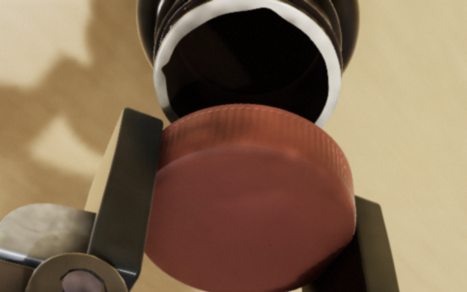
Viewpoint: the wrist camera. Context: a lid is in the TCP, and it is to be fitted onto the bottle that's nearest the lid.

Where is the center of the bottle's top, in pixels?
(248, 86)

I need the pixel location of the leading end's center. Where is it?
(246, 189)

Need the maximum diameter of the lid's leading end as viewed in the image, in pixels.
214

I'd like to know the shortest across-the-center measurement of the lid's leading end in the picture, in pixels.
155

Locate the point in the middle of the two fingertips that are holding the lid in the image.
(241, 189)

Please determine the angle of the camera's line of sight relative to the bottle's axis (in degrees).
32

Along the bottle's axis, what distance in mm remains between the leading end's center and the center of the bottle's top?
10 mm

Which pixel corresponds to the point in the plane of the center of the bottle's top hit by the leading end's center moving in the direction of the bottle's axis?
(247, 158)

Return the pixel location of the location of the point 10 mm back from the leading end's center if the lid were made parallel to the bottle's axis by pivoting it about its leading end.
(245, 225)

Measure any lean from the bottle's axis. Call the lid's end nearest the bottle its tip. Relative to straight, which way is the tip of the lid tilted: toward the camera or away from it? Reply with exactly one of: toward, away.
toward

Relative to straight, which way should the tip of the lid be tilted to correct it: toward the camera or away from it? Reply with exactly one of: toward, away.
away

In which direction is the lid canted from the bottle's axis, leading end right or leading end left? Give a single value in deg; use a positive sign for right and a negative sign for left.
1

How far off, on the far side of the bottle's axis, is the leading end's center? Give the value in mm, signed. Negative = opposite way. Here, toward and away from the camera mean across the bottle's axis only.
17

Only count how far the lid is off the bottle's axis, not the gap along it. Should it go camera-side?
Yes.

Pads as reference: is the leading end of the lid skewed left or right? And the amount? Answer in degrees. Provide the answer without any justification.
1° right
